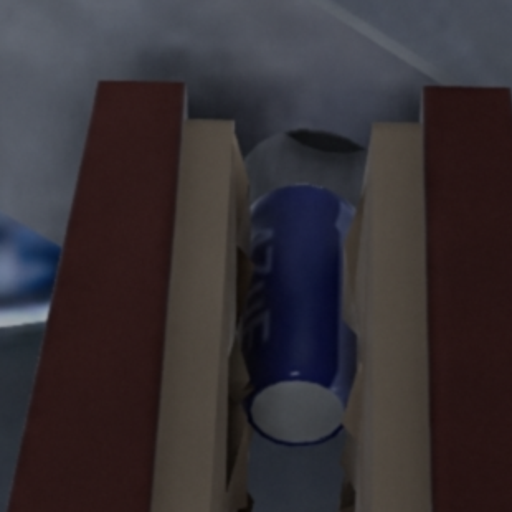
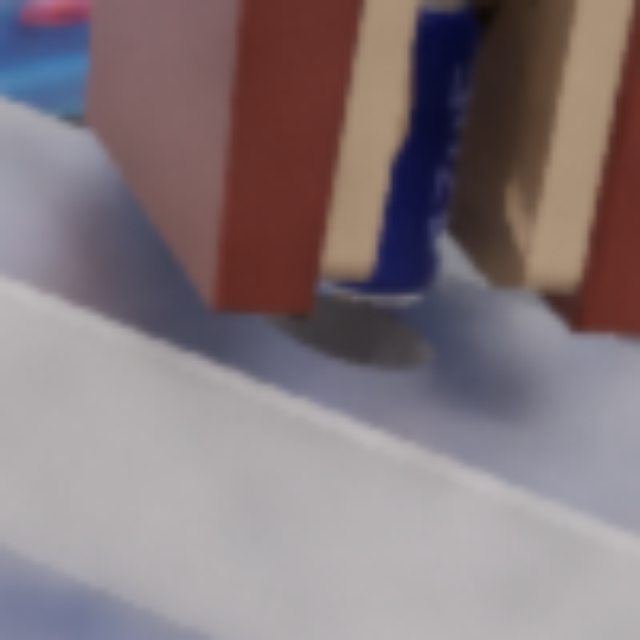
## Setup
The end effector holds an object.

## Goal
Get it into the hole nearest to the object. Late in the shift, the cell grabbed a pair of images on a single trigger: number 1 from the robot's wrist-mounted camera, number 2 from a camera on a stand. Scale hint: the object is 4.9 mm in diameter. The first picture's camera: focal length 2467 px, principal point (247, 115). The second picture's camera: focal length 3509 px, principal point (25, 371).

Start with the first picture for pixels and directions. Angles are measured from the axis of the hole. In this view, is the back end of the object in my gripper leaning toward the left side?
No

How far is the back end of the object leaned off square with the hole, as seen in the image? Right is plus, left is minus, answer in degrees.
8°

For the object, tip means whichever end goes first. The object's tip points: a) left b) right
a

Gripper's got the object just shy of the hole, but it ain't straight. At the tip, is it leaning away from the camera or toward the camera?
Toward

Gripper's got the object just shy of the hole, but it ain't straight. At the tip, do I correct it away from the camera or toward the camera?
Away

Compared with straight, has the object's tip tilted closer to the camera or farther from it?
Closer to the camera.
